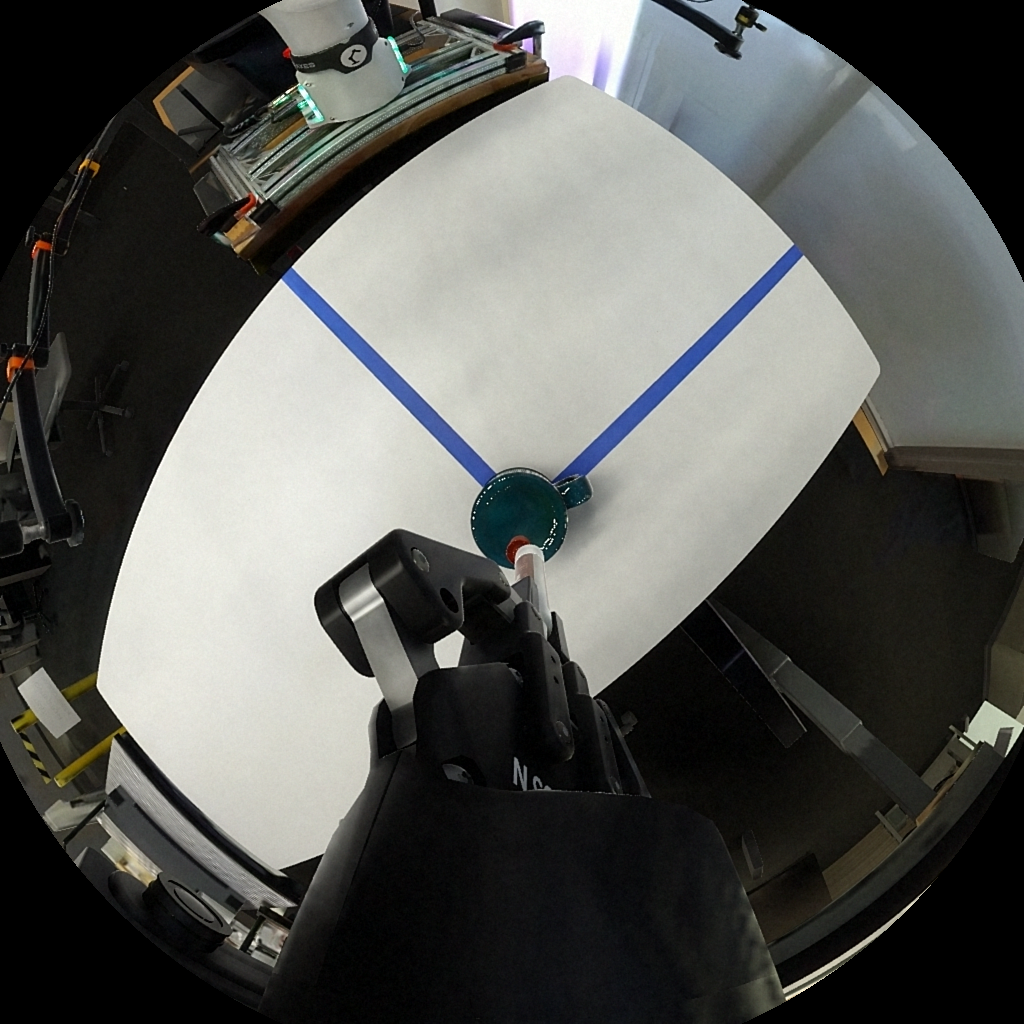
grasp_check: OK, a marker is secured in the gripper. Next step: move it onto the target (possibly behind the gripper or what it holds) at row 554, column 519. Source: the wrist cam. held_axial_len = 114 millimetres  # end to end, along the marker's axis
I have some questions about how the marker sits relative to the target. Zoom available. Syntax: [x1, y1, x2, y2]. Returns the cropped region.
[500, 500, 600, 600]
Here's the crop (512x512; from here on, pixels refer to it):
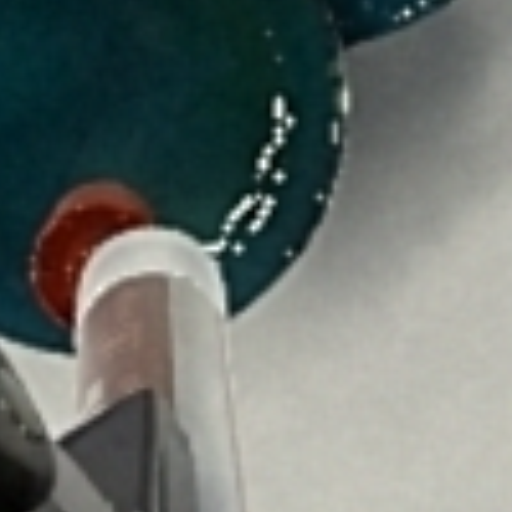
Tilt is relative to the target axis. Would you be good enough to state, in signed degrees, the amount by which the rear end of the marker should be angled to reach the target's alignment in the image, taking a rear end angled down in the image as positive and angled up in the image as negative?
-4°
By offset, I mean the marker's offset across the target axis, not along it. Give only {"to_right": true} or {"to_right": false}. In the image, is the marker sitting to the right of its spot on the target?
{"to_right": true}
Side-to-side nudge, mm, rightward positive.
-6.3 mm
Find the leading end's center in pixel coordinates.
(151, 296)
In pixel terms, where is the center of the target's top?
(100, 279)
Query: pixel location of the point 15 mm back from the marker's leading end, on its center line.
(152, 337)
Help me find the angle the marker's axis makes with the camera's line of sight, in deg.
19
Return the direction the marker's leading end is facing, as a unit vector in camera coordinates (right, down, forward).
[0.03, -0.21, 0.98]
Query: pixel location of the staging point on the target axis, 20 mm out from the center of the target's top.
(99, 319)
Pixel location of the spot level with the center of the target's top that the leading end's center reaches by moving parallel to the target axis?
(149, 273)
